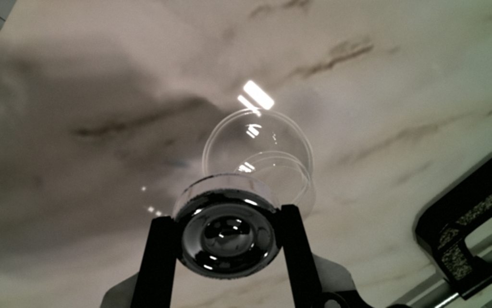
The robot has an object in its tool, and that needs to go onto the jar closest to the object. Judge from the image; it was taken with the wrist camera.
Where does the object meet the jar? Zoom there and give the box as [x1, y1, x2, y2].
[60, 28, 340, 308]
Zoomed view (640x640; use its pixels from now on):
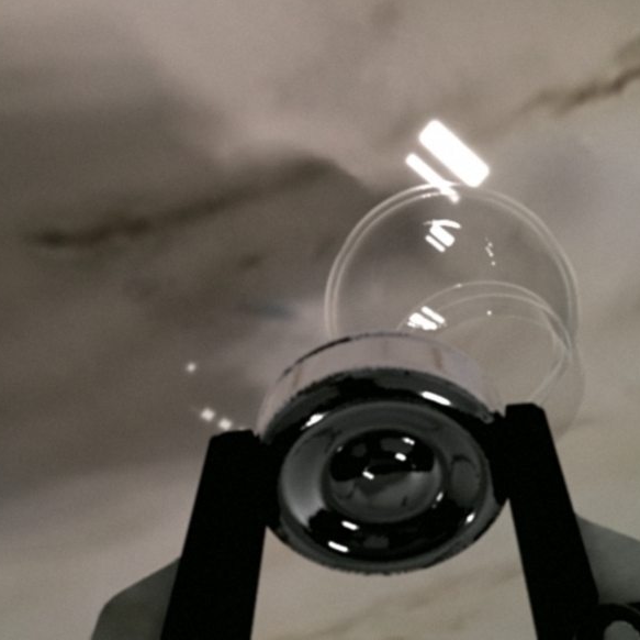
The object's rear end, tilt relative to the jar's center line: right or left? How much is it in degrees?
4° left
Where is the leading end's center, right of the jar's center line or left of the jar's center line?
Left
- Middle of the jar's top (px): x=490, y=399
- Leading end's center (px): x=383, y=437
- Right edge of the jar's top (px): x=587, y=369
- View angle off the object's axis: 38°
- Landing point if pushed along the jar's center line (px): x=379, y=410
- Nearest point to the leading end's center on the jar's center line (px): x=502, y=425
